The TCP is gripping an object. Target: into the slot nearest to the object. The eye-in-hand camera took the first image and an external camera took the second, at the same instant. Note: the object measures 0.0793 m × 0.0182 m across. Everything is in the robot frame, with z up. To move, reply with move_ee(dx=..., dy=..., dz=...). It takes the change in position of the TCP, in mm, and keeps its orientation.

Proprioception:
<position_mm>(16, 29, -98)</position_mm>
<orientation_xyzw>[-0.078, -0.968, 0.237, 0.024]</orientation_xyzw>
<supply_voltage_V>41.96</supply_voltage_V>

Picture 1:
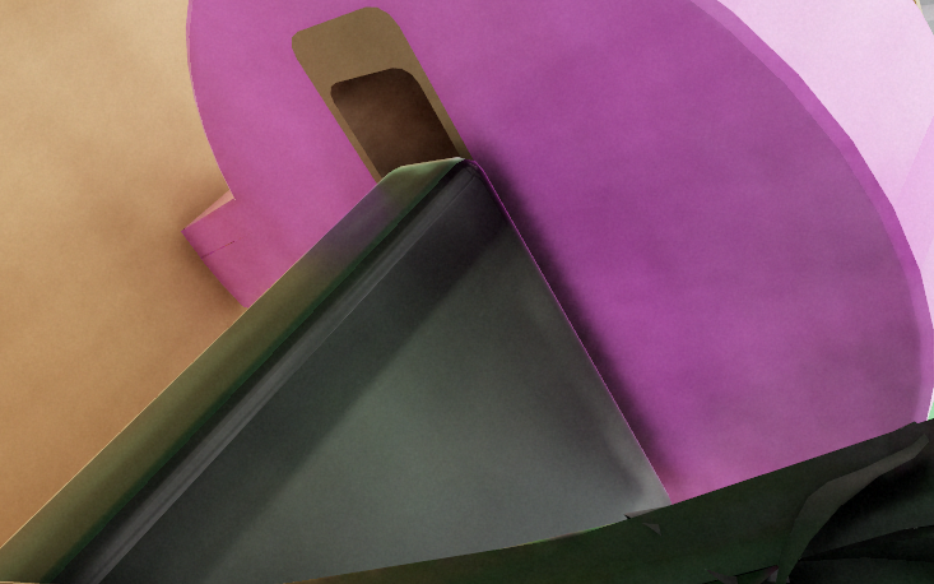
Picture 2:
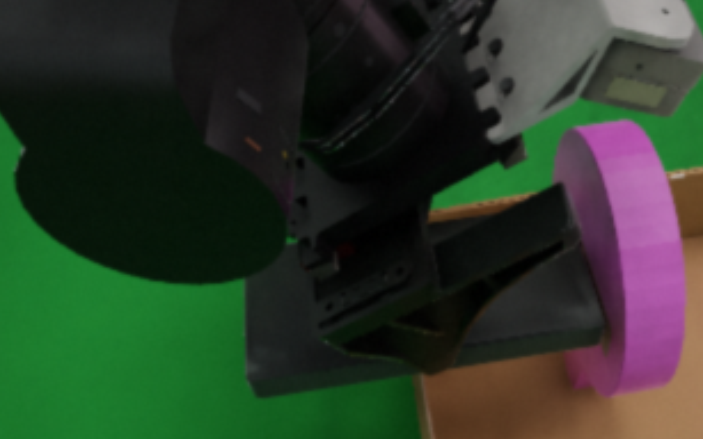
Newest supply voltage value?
41.96 V
